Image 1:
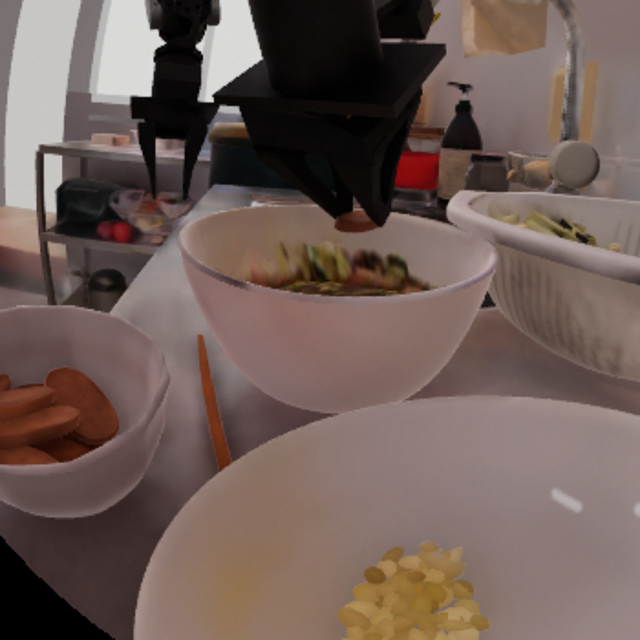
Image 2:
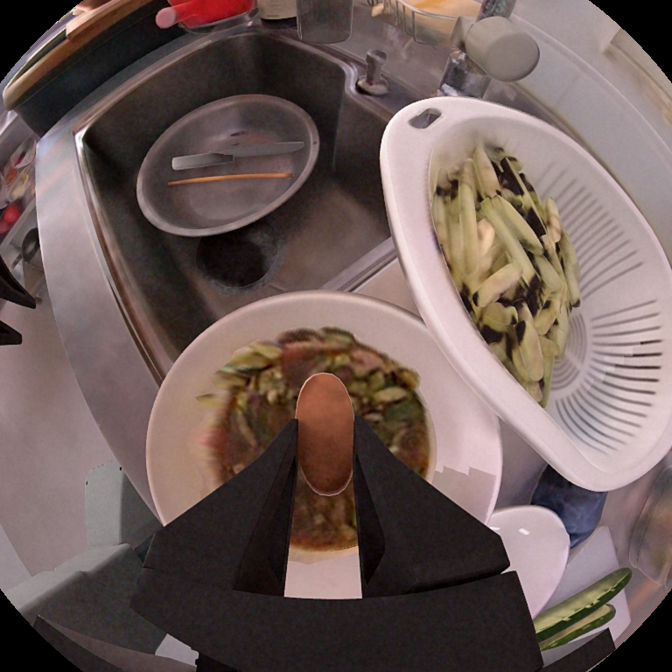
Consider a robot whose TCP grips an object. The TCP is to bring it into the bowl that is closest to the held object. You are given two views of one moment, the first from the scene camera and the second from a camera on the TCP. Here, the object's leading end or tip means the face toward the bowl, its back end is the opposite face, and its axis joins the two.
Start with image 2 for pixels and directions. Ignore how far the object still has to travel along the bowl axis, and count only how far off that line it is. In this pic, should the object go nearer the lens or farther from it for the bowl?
Farther
